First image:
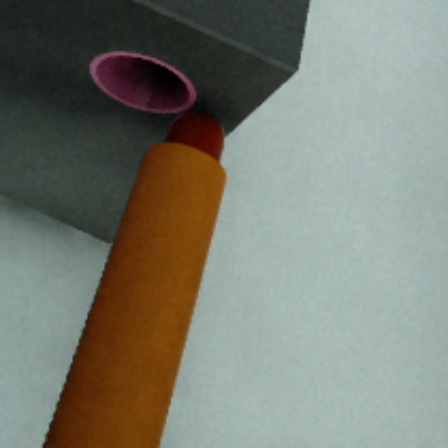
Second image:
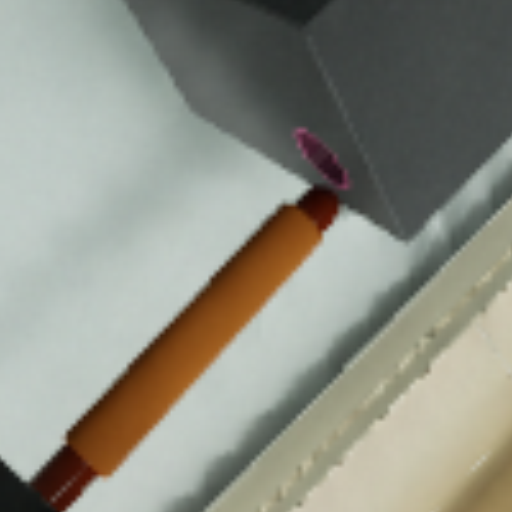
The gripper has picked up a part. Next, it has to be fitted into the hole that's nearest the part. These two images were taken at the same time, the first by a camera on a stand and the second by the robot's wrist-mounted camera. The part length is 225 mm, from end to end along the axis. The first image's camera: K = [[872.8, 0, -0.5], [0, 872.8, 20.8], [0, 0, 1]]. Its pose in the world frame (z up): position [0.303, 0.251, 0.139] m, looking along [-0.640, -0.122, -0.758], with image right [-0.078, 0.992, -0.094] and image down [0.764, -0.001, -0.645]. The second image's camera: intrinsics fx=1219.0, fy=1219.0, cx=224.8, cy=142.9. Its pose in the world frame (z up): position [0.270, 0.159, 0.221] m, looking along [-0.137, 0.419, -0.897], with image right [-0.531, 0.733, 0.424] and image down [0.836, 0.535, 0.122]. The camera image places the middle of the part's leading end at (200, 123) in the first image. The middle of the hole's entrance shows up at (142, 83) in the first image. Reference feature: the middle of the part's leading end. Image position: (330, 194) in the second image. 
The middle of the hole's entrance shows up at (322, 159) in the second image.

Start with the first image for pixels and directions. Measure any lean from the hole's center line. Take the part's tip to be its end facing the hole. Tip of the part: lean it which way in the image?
Left
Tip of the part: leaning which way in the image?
Right
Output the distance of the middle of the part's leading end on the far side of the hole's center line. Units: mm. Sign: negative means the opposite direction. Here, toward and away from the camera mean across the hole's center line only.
3.5
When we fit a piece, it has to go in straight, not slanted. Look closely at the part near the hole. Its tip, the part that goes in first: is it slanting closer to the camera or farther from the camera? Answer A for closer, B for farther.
B
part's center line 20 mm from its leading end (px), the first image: (161, 250)
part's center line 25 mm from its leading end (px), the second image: (233, 297)
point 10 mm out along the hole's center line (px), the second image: (279, 200)
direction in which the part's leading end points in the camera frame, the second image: [0.66, -0.65, 0.38]
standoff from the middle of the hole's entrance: 1.1 mm
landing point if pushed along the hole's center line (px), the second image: (334, 189)
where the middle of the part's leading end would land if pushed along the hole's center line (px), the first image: (202, 116)
